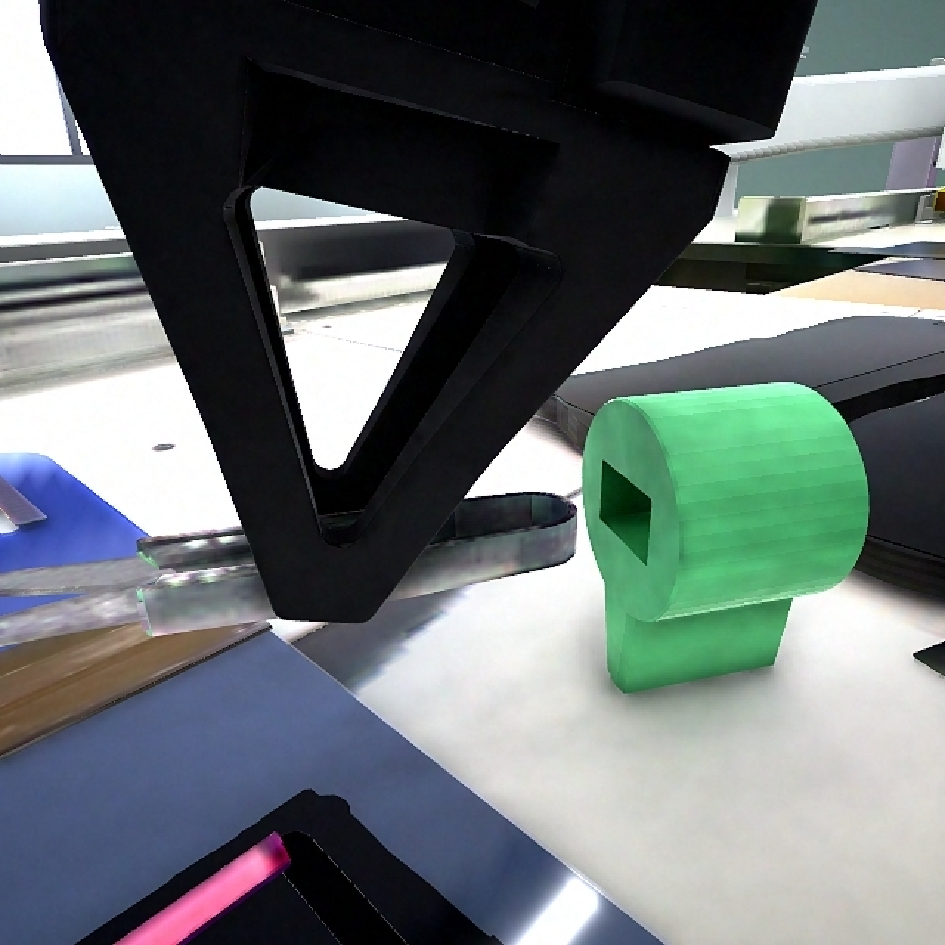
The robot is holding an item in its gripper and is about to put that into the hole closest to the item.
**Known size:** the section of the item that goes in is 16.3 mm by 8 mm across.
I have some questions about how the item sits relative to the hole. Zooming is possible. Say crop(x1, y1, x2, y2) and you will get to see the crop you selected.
crop(330, 310, 800, 780)
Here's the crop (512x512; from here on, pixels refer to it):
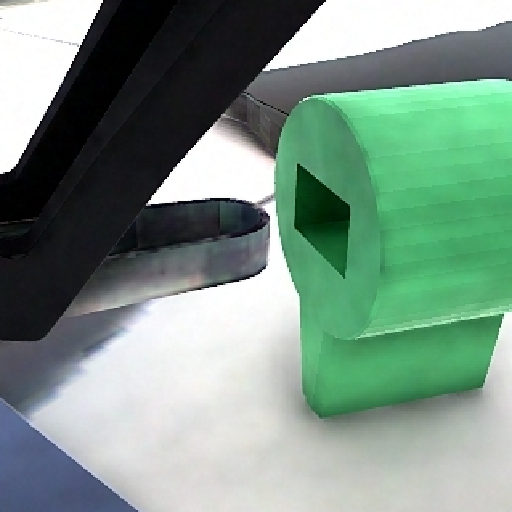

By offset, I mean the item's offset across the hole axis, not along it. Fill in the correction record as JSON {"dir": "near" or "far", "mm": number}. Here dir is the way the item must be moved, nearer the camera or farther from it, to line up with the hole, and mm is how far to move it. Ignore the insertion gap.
{"dir": "far", "mm": 12.5}

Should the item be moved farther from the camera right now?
Yes

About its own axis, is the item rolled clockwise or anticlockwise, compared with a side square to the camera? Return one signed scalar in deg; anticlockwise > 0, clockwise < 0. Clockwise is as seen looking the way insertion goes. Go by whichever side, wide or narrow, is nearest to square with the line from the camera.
-27

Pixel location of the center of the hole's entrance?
(319, 217)

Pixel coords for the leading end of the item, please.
(266, 231)

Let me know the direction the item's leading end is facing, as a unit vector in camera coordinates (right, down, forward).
[0.97, -0.12, 0.21]

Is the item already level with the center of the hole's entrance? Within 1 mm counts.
no

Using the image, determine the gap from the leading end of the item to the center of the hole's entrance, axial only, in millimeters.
15.3

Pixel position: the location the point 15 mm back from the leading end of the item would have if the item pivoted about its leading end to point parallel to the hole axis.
(178, 243)

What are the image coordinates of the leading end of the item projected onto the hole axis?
(241, 227)

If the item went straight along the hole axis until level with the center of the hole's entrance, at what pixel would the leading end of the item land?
(351, 220)
